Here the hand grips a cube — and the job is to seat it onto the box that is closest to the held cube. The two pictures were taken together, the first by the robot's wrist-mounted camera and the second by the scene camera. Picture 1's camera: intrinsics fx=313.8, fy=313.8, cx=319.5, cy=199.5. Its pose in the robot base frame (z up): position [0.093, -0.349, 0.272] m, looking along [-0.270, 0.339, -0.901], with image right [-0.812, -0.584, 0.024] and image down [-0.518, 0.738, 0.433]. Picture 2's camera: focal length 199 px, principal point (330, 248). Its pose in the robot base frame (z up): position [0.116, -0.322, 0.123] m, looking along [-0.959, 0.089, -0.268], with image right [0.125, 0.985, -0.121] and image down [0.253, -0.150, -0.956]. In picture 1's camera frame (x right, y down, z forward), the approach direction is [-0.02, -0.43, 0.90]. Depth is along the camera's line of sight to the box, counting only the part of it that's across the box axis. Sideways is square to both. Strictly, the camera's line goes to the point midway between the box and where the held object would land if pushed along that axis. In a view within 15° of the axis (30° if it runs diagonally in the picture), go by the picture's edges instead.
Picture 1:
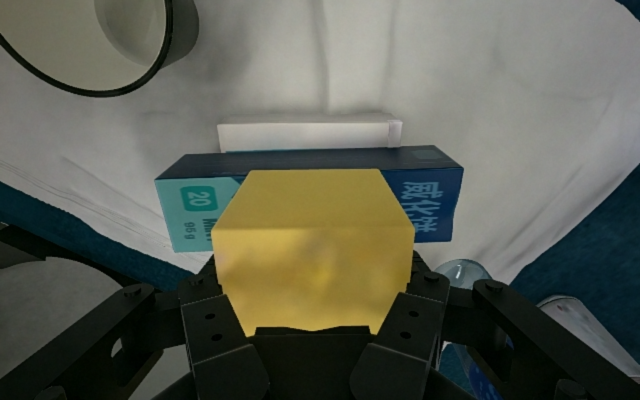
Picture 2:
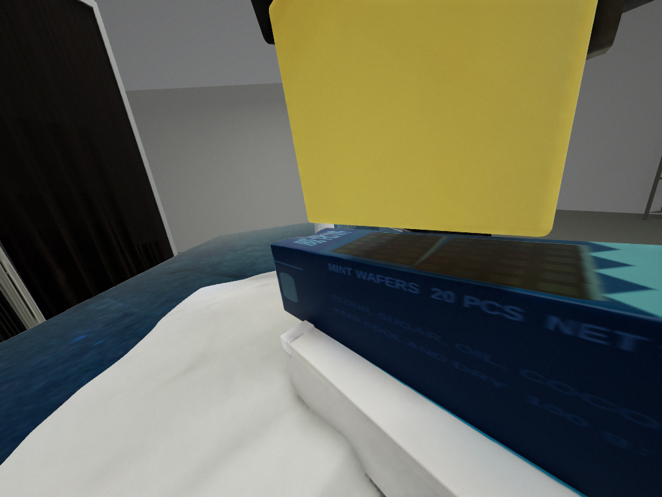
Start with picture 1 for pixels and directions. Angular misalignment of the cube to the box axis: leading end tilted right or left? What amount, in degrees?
Right, 1°

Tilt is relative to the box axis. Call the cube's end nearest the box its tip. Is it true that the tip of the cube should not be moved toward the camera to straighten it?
No

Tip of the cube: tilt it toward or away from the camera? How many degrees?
Toward, 4°

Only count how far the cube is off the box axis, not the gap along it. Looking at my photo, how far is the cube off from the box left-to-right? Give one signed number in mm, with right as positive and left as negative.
+2.2 mm

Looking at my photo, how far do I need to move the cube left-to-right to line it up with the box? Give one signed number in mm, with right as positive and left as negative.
-2.2 mm

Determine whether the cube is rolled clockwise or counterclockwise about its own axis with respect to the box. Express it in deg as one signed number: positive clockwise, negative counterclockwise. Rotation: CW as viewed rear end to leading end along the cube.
+1
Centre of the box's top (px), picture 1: (311, 212)
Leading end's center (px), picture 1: (315, 226)
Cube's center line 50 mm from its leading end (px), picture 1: (314, 278)
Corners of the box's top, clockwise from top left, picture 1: (152, 179), (465, 167), (452, 242), (173, 253)
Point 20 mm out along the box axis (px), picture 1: (311, 229)
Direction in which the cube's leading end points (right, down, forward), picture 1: [-0.01, -0.37, 0.93]
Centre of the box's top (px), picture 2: (431, 247)
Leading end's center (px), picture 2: (426, 205)
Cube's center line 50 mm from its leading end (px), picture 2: (425, 52)
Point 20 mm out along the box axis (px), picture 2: (432, 199)
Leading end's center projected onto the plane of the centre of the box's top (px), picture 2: (426, 247)
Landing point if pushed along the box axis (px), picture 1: (314, 212)

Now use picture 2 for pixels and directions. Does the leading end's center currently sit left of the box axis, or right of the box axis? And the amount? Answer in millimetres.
Left, 2.2 mm

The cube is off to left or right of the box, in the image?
Left
